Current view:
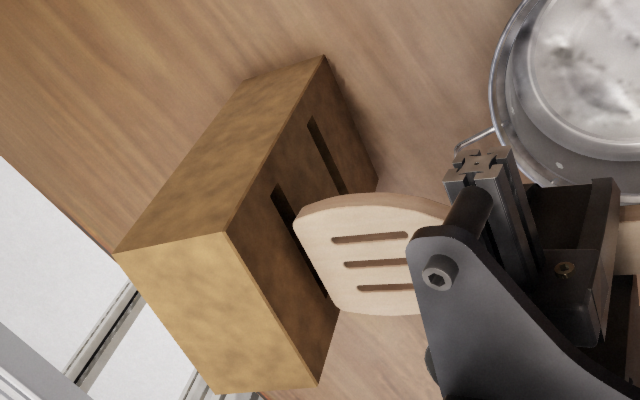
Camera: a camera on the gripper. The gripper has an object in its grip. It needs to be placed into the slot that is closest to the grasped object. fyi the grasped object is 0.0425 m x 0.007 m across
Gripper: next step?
Swing the object's tail end 4.7° up in the image and 7.4° away from the camera, pivoting on its leading end. Move the object 6 mm up in the image and 2 mm away from the camera. Then slide it straight in.
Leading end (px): (317, 260)
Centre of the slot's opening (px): (302, 242)
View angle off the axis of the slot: 63.0°
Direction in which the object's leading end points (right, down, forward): [-0.84, 0.11, 0.54]
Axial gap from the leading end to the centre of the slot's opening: 5 mm
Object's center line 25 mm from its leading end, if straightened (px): (391, 247)
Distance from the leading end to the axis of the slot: 7 mm
